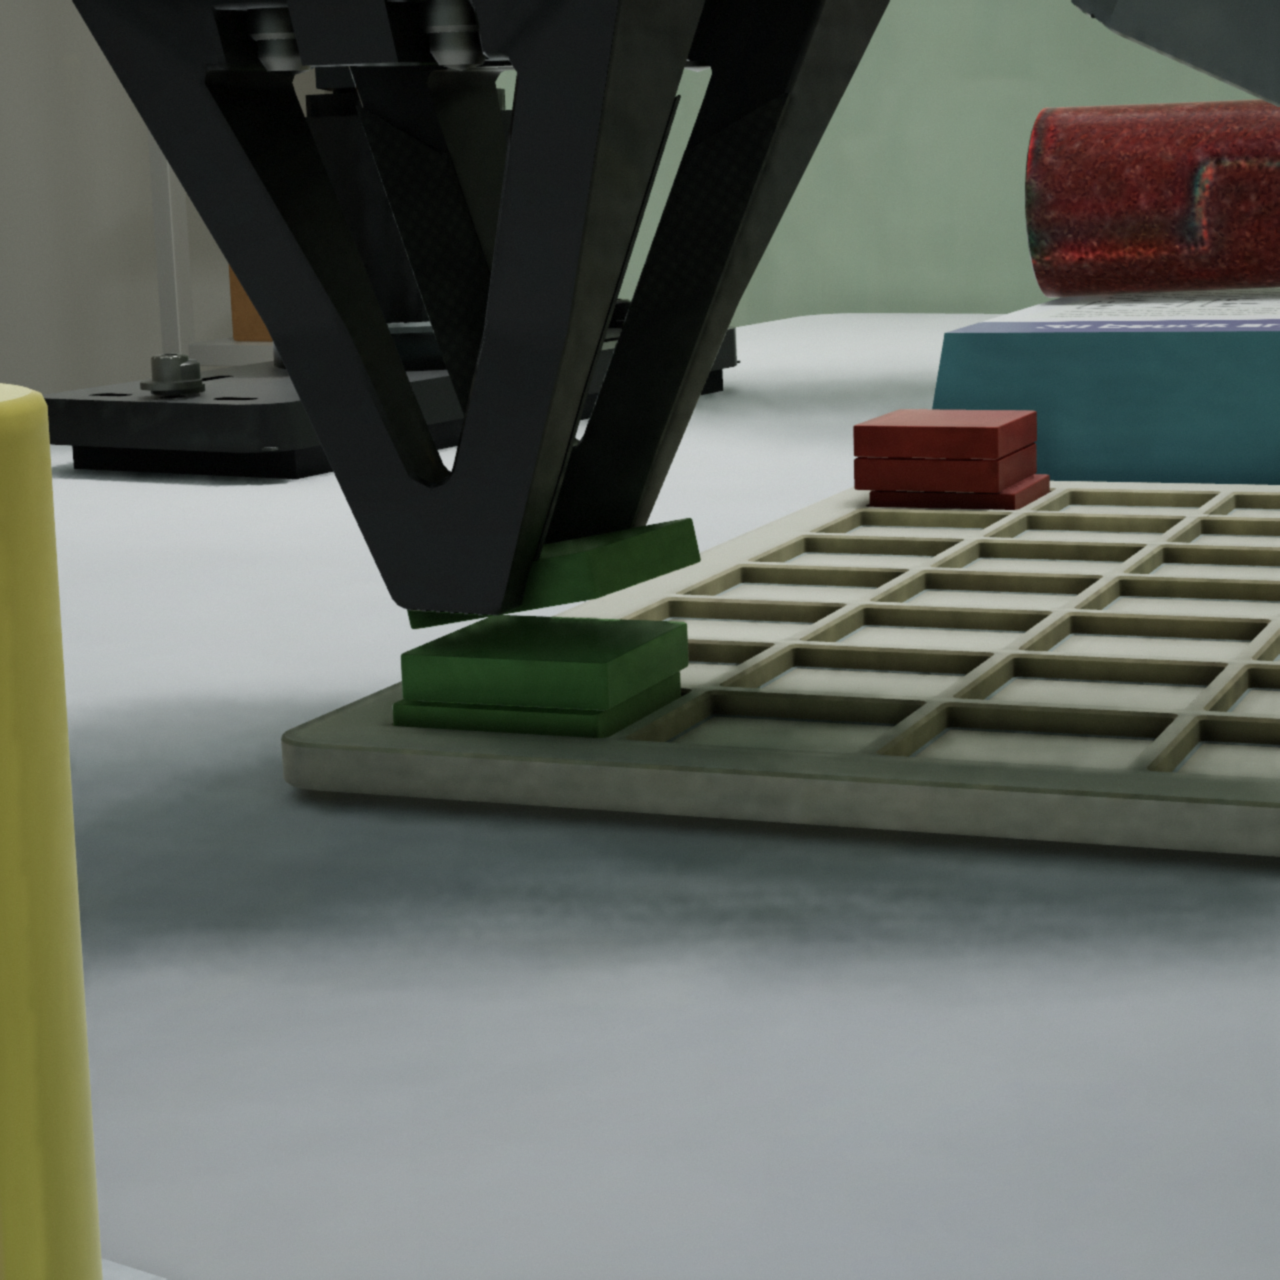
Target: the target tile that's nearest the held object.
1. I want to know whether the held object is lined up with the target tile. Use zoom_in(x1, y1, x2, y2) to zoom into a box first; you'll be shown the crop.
zoom_in(220, 290, 770, 840)
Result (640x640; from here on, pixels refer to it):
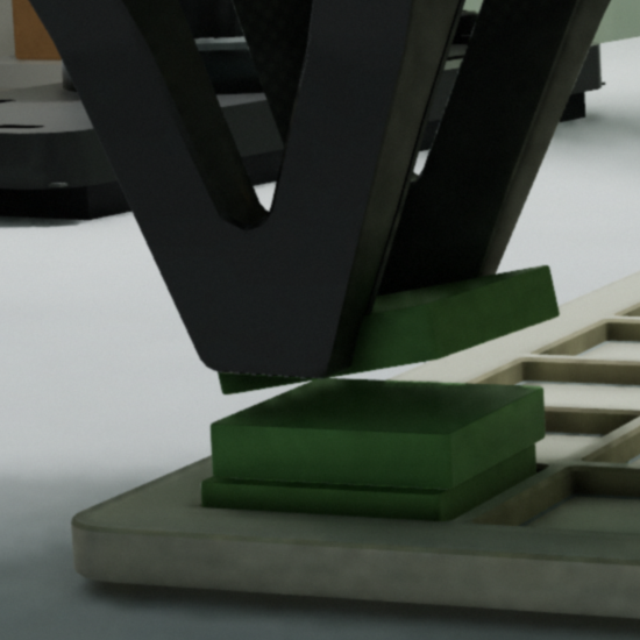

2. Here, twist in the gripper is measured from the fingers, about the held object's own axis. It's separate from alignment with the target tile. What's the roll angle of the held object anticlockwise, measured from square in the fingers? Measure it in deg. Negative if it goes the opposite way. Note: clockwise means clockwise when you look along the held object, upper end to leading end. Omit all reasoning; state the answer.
-2

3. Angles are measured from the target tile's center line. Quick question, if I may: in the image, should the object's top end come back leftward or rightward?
It should come back 10° rightward.

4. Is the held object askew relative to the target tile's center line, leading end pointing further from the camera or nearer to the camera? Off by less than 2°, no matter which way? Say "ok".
nearer

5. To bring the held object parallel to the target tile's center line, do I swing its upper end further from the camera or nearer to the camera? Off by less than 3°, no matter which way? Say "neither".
nearer

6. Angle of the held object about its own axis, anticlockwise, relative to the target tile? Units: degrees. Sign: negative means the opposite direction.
-7

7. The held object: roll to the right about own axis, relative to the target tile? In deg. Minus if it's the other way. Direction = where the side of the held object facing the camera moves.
-7

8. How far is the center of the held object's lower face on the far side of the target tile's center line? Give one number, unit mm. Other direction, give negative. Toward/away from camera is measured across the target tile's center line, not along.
2.5

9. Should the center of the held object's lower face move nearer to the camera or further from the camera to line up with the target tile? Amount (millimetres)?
nearer, 2.5 mm

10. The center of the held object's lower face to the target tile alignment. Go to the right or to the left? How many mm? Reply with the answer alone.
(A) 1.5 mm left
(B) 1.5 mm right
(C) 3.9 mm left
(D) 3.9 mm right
A

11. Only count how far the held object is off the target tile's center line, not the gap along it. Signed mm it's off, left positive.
-1.5 mm

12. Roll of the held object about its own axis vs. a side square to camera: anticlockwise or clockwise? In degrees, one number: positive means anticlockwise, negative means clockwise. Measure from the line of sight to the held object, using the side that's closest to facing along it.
-32

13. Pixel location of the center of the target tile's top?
[380, 403]

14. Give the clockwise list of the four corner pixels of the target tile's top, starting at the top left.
[205, 423], [317, 376], [547, 385], [449, 434]

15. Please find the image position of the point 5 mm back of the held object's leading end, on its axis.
[382, 306]

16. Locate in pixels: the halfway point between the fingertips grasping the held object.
[352, 346]

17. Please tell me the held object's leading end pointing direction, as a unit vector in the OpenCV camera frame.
[0.21, 0.97, 0.09]

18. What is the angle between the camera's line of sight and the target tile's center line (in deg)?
79°

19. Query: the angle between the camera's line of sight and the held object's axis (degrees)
86°

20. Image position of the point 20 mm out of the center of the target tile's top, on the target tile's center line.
[371, 200]

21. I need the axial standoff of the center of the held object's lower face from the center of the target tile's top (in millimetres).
4.3 mm

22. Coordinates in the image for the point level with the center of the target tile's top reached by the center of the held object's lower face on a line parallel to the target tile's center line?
[395, 398]

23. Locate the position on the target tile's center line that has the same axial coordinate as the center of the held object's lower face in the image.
[378, 360]
